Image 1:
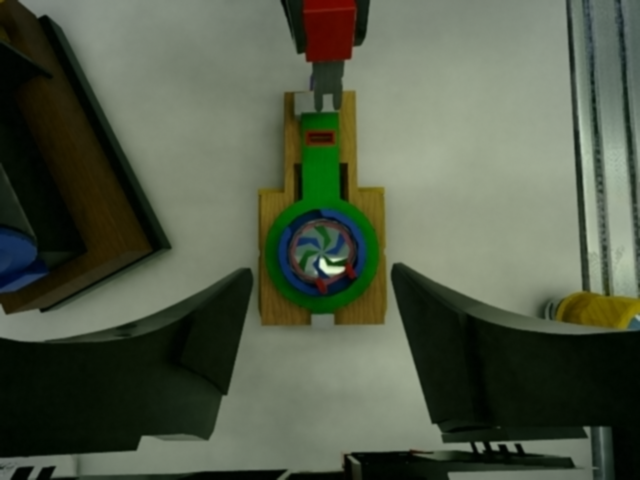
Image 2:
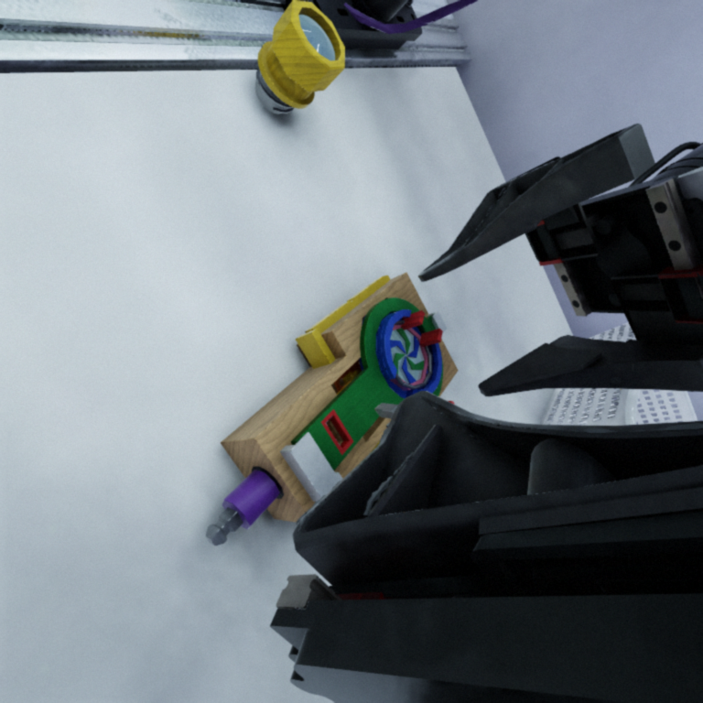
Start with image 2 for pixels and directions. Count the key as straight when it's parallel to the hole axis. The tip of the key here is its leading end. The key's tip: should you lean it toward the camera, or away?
toward
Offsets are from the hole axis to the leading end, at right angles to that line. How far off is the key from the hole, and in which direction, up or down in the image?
4.3 mm up
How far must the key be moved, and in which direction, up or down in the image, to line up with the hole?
4.3 mm down
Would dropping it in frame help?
Yes
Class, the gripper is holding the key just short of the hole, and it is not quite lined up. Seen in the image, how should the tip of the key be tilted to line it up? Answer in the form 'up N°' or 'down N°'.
down 10°
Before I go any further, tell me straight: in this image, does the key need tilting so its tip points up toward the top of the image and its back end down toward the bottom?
No
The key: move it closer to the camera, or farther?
Farther
